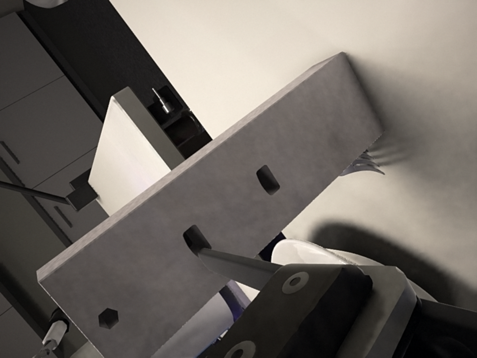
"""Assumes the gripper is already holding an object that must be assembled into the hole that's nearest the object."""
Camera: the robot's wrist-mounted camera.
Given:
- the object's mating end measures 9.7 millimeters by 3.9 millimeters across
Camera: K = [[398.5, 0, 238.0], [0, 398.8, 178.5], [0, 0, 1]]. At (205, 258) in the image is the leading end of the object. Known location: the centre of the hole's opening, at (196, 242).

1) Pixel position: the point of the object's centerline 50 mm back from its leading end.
(278, 283)
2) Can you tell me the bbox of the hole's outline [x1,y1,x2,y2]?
[182, 224, 211, 258]
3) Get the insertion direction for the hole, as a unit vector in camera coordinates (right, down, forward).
[-0.47, 0.05, 0.88]
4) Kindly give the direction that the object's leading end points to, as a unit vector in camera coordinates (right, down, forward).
[-0.45, 0.05, 0.89]
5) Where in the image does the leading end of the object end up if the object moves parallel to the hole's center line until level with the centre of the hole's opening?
(182, 251)
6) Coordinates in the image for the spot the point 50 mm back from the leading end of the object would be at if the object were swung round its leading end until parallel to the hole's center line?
(281, 283)
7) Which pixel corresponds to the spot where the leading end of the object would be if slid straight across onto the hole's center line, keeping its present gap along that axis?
(220, 247)
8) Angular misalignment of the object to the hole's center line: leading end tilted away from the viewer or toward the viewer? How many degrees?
Away, 1°
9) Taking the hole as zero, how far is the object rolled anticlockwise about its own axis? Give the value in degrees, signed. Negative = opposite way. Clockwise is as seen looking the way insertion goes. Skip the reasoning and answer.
-1
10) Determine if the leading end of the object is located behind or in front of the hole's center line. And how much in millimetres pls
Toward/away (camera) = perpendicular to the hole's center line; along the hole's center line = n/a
In front, 5.0 mm
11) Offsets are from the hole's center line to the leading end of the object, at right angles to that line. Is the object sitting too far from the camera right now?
No
